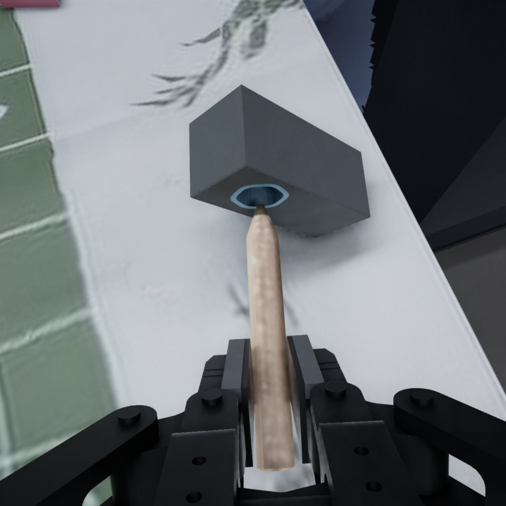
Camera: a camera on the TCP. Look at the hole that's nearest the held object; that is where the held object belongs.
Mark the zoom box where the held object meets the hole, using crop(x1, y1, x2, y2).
crop(160, 100, 340, 280)
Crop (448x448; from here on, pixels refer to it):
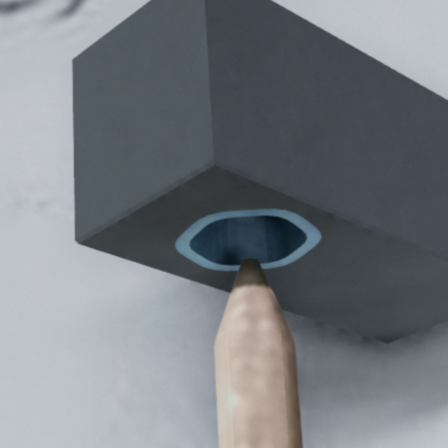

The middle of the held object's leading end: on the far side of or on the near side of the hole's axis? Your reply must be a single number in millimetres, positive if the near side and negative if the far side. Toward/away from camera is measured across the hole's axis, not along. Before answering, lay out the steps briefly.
Leading end at (249, 261), hole at (248, 241)
Gap along the axis ≈ 2.0 mm
Pushed straight in, it lands at (249, 249)
Its miss has a component of 8.1 px to the far side
Scale that way ≈ 2.87 px/mm
Offset = 8.1 / 2.87 = 2.8 mm
=> -2.8

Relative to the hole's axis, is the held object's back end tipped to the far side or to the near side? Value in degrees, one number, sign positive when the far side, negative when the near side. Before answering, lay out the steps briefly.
Leading end at (249, 261)
20 mm back along its center line: (257, 387)
If it were straight, that would be at (258, 387)
The difference has a component of 0.0 px to the far side
At about 2.18 px/mm, that's 0.0 / 2.18 = 0.0 mm
Its back end leans asin(0.0 / 20) = 0° that way
=> 0
